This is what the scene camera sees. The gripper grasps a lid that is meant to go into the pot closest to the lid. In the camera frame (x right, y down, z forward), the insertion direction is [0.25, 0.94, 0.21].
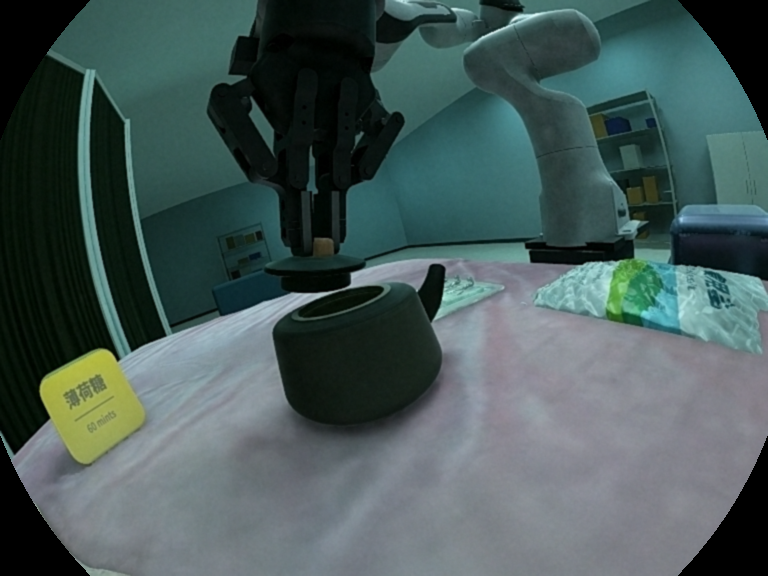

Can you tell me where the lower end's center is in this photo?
(315, 284)

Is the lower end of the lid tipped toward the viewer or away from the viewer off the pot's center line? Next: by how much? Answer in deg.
5° away

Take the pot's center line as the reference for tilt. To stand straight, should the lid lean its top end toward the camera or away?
away

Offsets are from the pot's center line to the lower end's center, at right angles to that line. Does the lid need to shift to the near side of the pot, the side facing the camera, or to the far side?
near

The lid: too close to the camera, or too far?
Too far

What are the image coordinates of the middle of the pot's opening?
(340, 300)

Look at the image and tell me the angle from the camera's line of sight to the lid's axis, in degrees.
78

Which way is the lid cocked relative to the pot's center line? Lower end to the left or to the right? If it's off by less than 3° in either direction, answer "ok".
left

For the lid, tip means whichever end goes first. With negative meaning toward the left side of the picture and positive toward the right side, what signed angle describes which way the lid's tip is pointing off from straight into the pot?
-14°

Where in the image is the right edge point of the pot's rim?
(382, 286)

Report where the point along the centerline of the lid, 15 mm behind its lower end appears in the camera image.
(314, 259)

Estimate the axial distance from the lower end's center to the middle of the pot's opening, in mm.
11

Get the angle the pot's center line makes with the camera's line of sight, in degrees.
78

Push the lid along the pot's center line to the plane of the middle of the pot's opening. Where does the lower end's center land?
(321, 301)

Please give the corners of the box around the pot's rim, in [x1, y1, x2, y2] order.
[297, 285, 384, 317]
